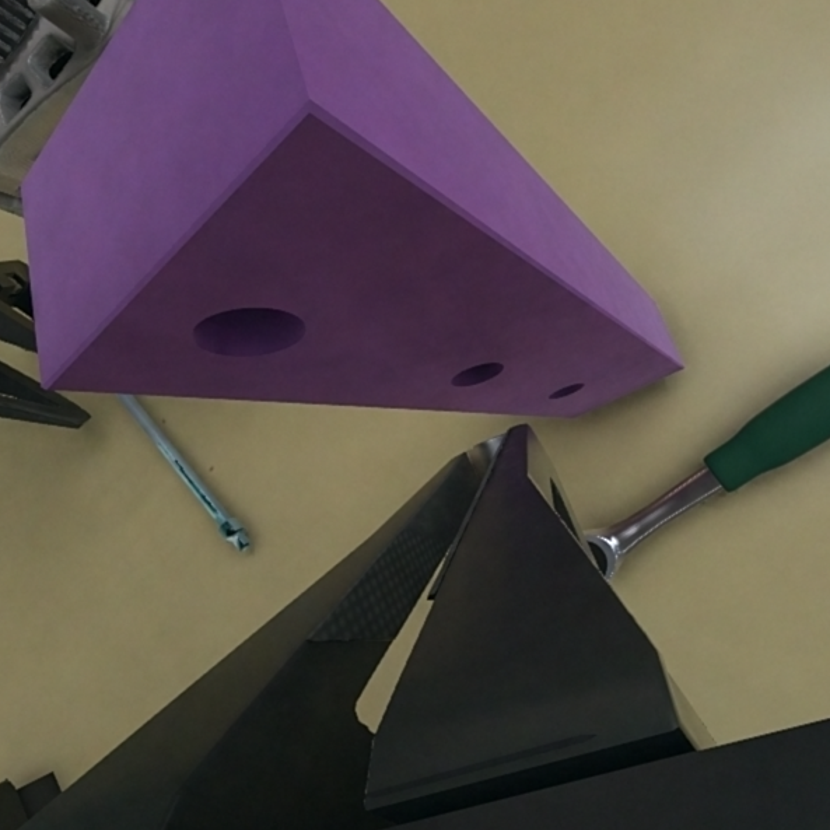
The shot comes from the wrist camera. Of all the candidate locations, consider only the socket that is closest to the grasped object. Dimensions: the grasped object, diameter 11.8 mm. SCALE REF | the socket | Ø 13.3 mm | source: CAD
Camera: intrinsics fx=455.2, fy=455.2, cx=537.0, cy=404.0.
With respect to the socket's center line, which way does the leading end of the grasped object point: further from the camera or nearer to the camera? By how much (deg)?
nearer, 8 degrees

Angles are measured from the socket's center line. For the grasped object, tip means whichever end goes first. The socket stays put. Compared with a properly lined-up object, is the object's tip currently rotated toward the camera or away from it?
The tip is rotated 8° toward the camera.
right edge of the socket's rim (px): (504,366)
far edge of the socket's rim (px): (480,383)
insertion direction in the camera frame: [-0.34, -0.92, 0.22]
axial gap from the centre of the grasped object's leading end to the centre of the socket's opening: 0.0159 m
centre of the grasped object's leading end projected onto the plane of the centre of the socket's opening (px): (468,377)
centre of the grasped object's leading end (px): (489,440)
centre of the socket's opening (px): (477,375)

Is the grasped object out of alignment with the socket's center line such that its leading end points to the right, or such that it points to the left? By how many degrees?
left, 3 degrees
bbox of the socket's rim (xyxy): [450, 362, 503, 386]
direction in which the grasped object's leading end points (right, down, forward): [-0.38, -0.92, 0.07]

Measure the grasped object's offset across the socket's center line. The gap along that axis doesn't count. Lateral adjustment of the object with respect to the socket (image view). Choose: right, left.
Right

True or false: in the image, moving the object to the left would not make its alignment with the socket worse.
False
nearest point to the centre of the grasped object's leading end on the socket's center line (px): (498,437)
